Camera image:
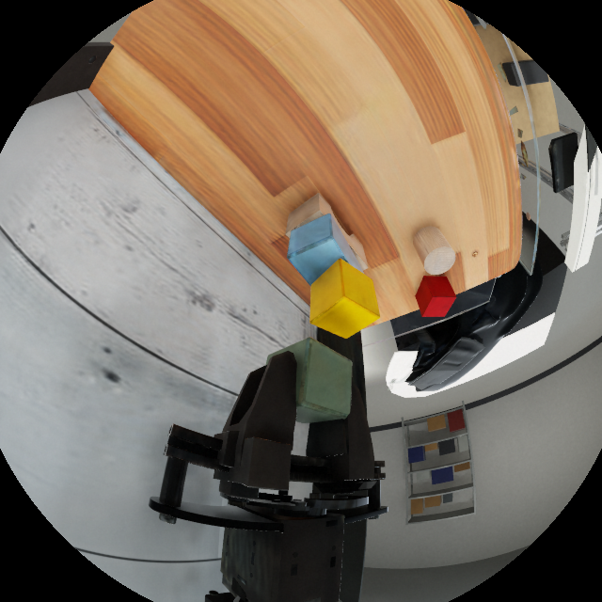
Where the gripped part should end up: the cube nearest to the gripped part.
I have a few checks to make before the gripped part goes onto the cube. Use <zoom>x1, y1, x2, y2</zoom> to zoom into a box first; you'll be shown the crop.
<zoom>210, 200, 470, 460</zoom>
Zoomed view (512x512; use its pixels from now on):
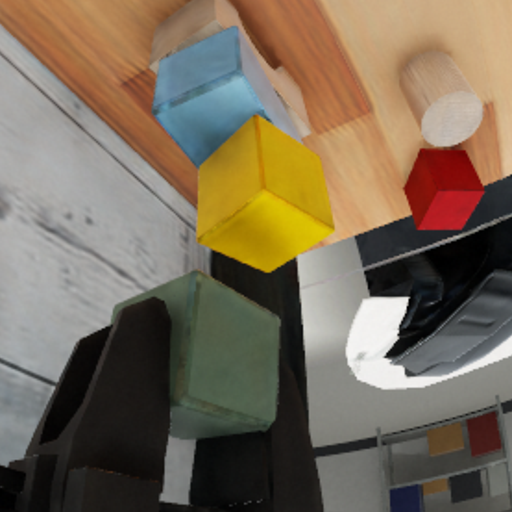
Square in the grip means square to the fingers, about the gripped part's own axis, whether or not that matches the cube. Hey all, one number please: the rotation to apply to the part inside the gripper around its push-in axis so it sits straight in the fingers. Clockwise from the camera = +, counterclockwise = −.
-6°
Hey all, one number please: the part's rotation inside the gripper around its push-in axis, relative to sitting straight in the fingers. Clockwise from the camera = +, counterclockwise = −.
6°
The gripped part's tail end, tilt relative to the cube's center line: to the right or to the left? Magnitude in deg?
left, 4°
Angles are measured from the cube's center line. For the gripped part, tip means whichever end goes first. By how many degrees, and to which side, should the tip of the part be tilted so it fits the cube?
4° to the left
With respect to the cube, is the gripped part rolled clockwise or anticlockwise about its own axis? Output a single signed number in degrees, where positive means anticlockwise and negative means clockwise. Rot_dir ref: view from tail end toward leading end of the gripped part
-8
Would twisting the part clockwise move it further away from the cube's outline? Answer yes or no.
Yes
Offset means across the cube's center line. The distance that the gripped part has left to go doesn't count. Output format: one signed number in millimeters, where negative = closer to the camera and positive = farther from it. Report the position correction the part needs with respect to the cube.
2
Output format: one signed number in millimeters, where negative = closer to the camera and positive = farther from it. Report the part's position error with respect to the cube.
-2
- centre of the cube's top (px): (266, 238)
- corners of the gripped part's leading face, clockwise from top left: (112, 302), (197, 264), (282, 315), (195, 342)
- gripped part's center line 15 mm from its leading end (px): (189, 368)
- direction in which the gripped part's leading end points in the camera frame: [0.12, -0.76, 0.64]
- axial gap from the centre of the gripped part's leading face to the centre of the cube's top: 22 mm
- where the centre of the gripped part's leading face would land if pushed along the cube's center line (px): (198, 235)
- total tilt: 4°
